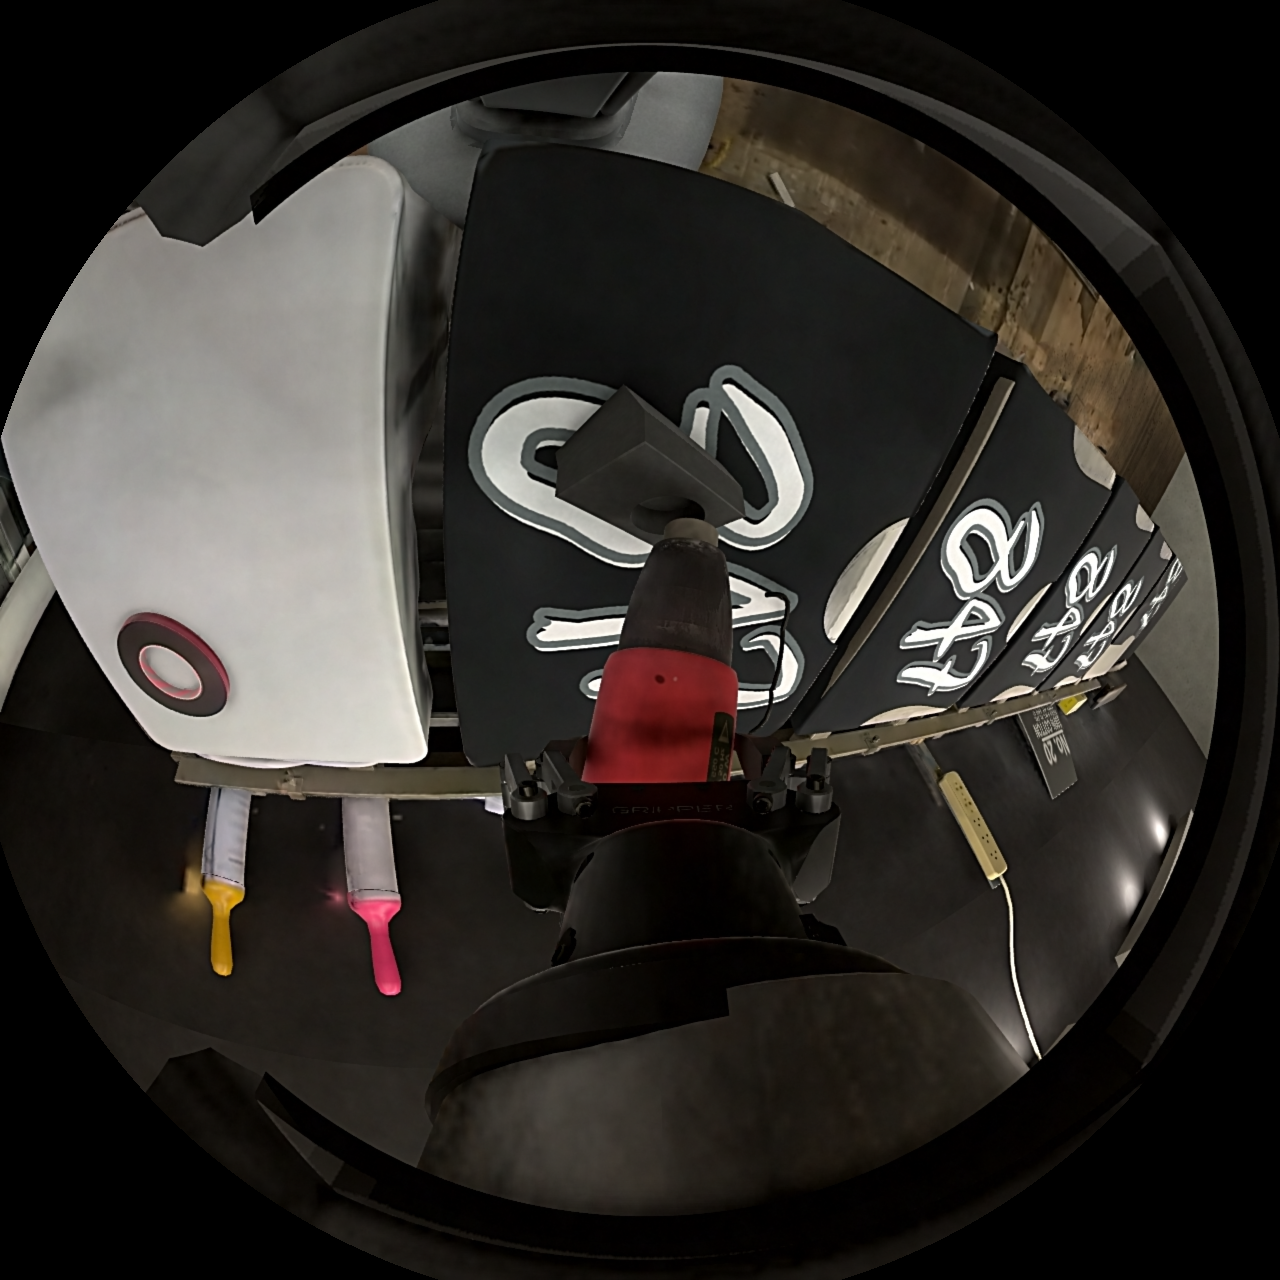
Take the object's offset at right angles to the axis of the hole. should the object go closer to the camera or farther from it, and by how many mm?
farther from the camera, 9.1 mm

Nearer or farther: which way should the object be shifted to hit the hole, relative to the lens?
Farther

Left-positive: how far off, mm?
-14.0 mm

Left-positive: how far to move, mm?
14.0 mm

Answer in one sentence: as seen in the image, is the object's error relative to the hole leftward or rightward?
Its error is rightward.

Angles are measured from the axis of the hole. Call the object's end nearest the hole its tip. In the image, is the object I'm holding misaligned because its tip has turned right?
Yes

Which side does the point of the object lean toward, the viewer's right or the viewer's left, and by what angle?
The viewer's right, 10°

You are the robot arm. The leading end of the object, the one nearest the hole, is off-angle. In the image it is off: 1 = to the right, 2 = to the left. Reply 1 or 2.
1
